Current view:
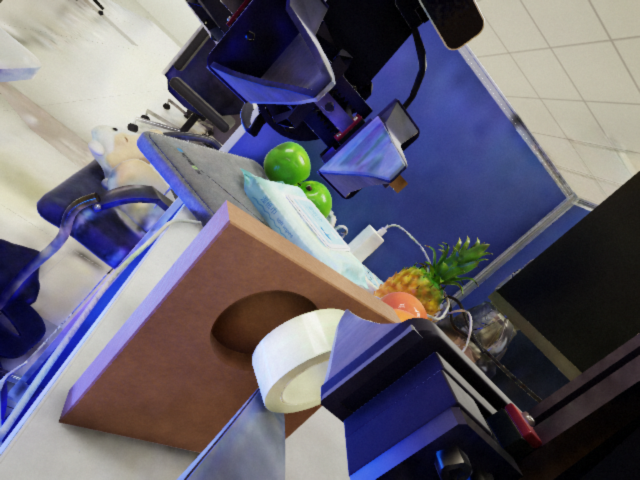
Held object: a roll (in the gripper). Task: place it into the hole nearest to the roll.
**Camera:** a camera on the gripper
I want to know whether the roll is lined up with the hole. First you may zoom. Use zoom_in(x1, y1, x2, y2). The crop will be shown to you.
zoom_in(180, 170, 490, 480)
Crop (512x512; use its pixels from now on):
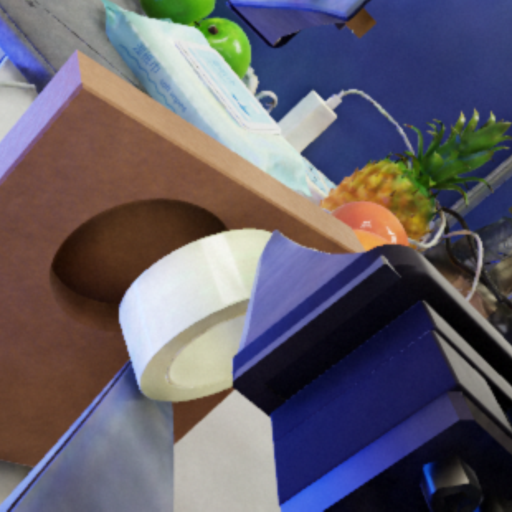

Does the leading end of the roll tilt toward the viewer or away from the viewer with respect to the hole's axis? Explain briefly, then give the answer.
Leading end at [206, 285]
10 mm back along its center line: [221, 320]
If it were straight, that would be at [215, 316]
The difference has a component of 6.3 px away from the viewer
At about 2.7 px/mm, that's 6.3 / 2.7 = 2.3 mm
Its tail end leans asin(2.3 / 10) = 13° that way, so its leading end points toward the viewer
Final answer: Toward

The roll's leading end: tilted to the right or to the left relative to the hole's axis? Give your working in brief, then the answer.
Leading end at [206, 285]
10 mm back along its center line: [221, 320]
If it were straight, that would be at [215, 316]
The difference has a component of 4.7 px to the right
At about 4.14 px/mm, that's 4.7 / 4.14 = 1.1 mm
Its tail end leans asin(1.1 / 10) = 6° that way, so its leading end points to the left
Final answer: Left

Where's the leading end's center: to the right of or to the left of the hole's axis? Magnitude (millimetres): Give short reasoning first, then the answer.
Leading end at [206, 285], hole at [145, 269]
Gap along the axis ≈ 12.3 mm
Pushed straight in, it lands at [195, 252]
Its miss has a component of 53.0 px to the right
Scale that way ≈ 3.76 px/mm
Offset = 53.0 / 3.76 = 14.1 mm
Final answer: Right, 14.1 mm

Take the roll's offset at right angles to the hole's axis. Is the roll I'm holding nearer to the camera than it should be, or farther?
It's nearer than it should be.

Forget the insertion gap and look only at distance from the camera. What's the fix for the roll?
Move it away from the camera.
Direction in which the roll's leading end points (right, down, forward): [-0.39, -0.66, 0.64]
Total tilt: 15°
